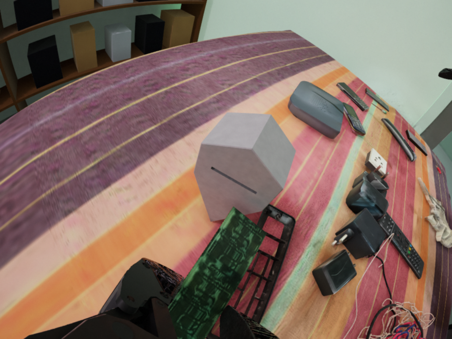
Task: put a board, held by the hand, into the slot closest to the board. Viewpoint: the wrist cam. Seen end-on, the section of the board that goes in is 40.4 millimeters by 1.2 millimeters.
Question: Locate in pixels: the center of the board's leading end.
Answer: [250, 220]
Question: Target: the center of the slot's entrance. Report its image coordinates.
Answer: [234, 180]
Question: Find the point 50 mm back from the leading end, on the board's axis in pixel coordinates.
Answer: [221, 268]
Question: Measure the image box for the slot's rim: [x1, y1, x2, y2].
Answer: [210, 166, 257, 194]
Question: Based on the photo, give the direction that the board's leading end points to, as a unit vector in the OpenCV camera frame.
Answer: [0.50, -0.67, 0.56]
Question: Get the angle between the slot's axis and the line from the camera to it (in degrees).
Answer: 54°
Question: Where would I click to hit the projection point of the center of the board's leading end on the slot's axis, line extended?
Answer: [228, 189]
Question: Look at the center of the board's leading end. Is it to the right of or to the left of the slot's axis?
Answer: Right
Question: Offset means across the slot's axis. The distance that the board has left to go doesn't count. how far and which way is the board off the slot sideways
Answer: 27 mm right
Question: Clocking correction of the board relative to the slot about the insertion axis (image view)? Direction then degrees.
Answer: CCW 13 deg
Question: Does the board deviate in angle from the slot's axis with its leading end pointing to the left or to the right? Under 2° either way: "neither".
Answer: Right
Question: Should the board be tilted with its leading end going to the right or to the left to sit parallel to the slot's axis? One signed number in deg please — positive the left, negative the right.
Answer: +4
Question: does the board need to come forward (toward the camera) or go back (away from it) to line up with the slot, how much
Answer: forward, 28 mm
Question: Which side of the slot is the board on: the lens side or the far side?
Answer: the far side
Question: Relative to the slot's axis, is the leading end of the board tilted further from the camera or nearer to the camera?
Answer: Nearer
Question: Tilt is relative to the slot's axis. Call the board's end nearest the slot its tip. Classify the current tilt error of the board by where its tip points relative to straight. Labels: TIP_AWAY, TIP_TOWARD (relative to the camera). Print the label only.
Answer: TIP_TOWARD
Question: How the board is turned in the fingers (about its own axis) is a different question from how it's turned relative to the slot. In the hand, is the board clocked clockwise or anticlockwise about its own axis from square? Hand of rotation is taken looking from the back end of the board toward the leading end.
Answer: Clockwise
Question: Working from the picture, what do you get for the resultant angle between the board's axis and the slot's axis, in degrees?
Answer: 5°
